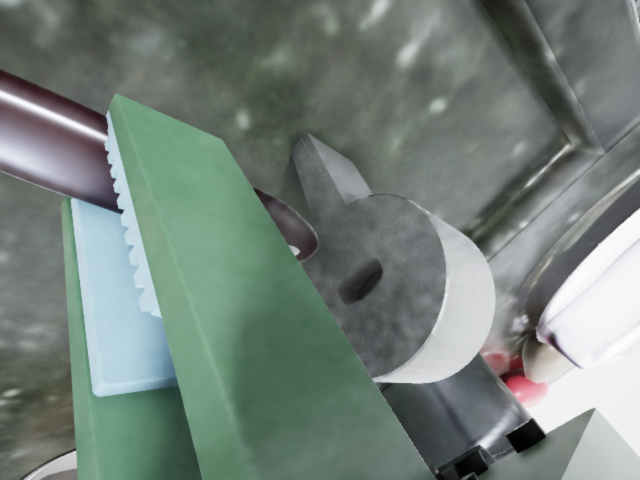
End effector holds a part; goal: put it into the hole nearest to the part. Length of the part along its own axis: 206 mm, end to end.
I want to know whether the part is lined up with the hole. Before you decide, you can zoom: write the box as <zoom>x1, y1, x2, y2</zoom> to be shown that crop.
<zoom>270, 190, 420, 340</zoom>
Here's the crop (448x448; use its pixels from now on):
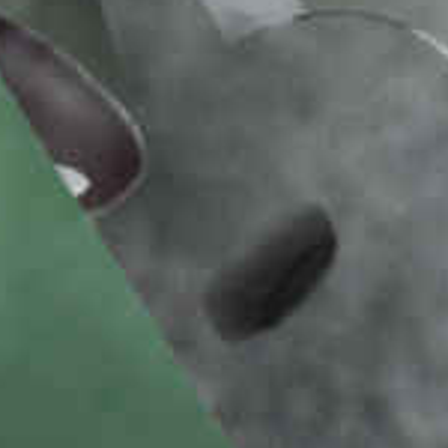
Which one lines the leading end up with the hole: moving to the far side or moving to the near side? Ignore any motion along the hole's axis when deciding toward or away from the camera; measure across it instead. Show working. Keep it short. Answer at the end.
Leading end at (125, 179), hole at (268, 272)
Gap along the axis ≈ 19.8 mm
Pushed straight in, it lands at (253, 225)
Its miss has a component of 28.9 px to the far side
Scale that way ≈ 6.85 px/mm
Offset = 28.9 / 6.85 = 4.2 mm
=> near side
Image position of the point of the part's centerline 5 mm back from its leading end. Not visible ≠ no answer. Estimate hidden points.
(87, 163)
